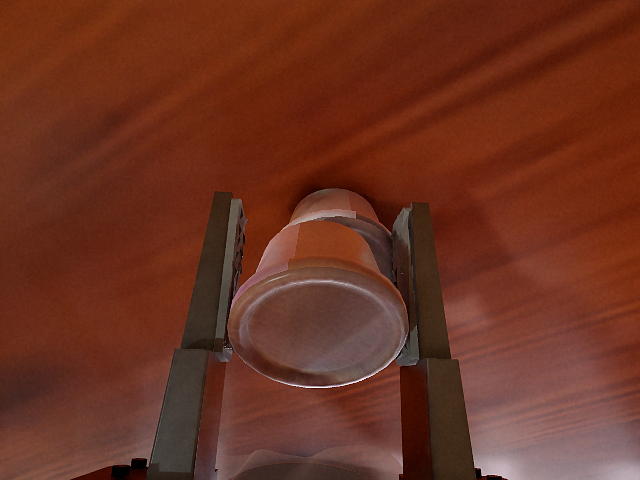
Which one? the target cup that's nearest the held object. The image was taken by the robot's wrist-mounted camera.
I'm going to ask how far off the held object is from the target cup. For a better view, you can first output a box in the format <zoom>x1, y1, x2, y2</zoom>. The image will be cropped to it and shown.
<zoom>120, 40, 490, 410</zoom>
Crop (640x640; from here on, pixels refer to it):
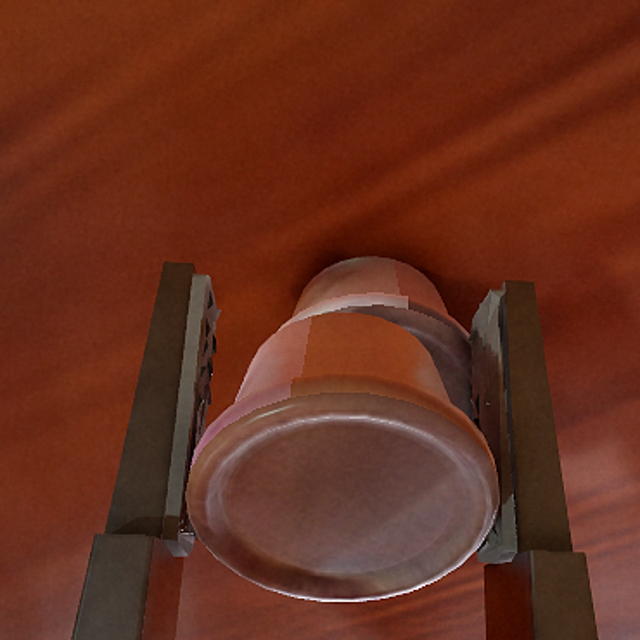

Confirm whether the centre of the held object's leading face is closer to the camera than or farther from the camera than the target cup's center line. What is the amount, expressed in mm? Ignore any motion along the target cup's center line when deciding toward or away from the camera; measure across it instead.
Closer, 11.2 mm

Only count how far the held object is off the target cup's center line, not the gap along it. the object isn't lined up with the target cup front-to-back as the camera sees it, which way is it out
forward, toward the camera
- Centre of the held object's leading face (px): (342,386)

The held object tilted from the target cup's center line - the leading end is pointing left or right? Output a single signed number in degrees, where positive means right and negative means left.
-1
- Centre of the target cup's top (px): (371,403)
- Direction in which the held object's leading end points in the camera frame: [0.00, -0.61, 0.79]
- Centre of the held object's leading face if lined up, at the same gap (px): (371,436)
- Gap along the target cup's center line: 8.1 mm

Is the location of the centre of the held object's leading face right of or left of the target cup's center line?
Left

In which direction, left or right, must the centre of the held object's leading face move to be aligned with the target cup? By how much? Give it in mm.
Right, 4.8 mm
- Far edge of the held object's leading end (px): (343,453)
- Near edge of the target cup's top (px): (373,307)
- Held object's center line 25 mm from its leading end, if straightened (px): (339,512)
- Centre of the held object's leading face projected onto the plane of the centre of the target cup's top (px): (343,353)
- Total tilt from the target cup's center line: 1 deg
